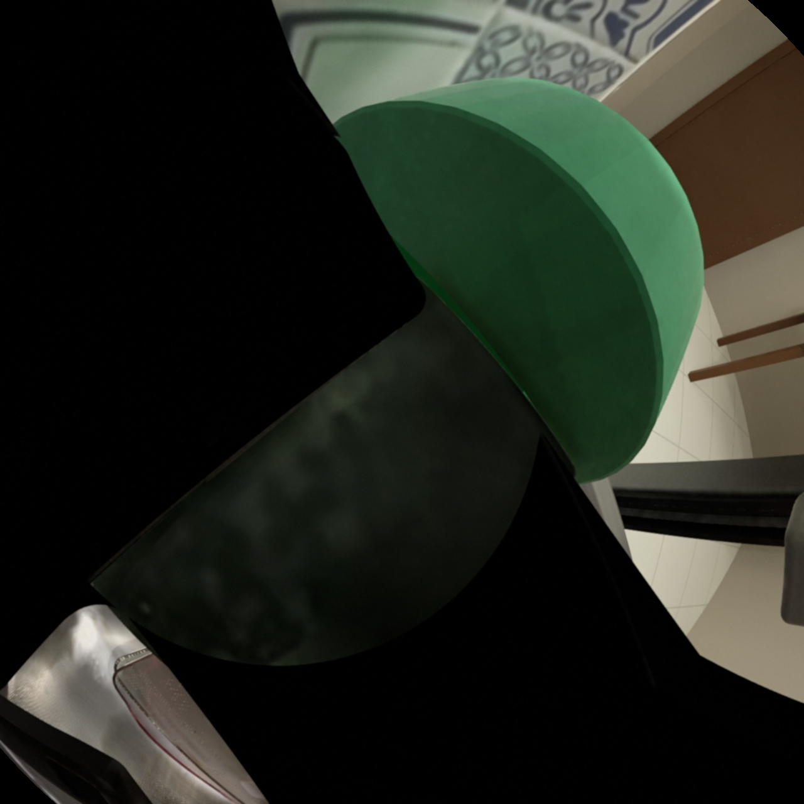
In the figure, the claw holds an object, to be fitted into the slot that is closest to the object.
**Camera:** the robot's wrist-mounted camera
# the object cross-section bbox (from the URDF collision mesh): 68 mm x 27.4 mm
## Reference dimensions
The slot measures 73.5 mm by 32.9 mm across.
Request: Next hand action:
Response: Swing the object's back end 4° toward the camera, pivoting on its leading end. Shift the object 19 mm up in the image and 5 mm away from the camera. Then push it straight in.
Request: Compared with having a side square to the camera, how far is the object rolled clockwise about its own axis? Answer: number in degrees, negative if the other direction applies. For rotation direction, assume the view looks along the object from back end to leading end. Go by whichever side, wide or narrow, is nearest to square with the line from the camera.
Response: 15
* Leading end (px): [487, 381]
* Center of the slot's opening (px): [436, 332]
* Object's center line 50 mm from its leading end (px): [348, 524]
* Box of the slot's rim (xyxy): [341, 202, 552, 433]
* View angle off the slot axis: 60°
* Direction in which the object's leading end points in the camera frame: [0.69, -0.67, 0.26]
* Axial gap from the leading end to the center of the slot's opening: 2 mm
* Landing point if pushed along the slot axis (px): [491, 376]
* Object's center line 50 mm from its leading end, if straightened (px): [347, 523]
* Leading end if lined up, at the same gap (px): [430, 336]
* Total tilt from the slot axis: 4°
